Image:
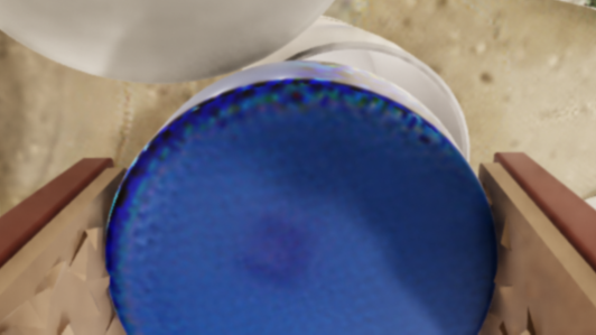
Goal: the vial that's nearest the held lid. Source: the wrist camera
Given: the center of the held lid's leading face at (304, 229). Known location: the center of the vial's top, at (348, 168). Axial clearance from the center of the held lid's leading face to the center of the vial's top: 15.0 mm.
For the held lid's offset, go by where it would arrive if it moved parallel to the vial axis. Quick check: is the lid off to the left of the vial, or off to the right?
It's off to the left.
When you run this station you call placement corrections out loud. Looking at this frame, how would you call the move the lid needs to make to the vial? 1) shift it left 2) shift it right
2
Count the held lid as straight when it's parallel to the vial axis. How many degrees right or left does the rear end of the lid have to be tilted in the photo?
6.7° right.
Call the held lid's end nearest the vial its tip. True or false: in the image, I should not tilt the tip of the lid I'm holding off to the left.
False
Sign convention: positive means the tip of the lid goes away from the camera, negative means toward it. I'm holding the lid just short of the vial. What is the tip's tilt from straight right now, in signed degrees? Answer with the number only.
4.1
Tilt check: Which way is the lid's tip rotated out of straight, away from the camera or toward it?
The tip is rotated 4.1° away from the camera.
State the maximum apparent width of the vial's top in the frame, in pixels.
255 px
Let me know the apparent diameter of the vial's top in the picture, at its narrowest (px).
231 px
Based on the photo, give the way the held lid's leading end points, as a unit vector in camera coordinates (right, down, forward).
[0.00, -0.29, 0.96]
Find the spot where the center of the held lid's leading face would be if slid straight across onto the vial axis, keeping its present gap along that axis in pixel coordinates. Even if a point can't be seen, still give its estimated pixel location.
(370, 215)
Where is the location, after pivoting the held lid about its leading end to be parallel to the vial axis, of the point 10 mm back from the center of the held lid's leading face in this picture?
(314, 275)
